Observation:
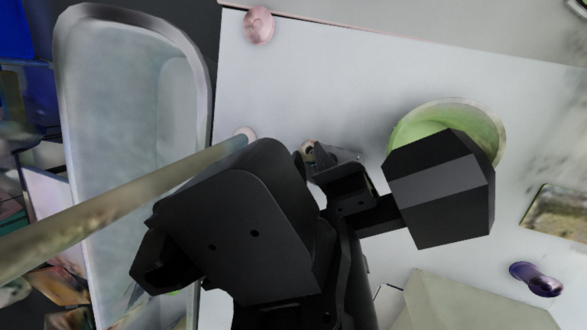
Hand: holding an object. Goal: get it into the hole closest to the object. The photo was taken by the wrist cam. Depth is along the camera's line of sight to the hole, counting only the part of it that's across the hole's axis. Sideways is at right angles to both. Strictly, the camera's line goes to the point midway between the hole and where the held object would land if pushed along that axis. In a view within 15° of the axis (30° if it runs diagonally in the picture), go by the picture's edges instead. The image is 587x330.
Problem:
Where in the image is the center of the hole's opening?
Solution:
(325, 163)
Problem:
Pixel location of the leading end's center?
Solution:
(313, 154)
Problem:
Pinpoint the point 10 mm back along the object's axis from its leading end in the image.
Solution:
(309, 151)
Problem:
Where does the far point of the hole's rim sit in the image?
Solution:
(317, 156)
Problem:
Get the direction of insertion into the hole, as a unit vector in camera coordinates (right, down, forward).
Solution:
[0.54, 0.35, 0.77]
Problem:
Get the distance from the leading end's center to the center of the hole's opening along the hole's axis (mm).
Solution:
3.3 mm
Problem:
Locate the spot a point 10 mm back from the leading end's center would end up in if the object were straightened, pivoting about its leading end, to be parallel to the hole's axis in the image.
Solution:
(308, 150)
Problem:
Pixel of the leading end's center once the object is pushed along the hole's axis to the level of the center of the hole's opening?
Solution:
(315, 155)
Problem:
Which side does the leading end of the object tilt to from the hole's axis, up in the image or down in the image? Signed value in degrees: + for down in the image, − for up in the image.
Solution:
-3.8
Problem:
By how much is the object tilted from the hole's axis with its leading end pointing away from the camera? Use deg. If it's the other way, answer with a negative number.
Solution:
+5.7
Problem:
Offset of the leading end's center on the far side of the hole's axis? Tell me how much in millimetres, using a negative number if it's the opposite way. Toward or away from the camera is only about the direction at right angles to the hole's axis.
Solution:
+15.0
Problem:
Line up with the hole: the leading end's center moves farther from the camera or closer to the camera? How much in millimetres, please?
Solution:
Closer, 15.0 mm
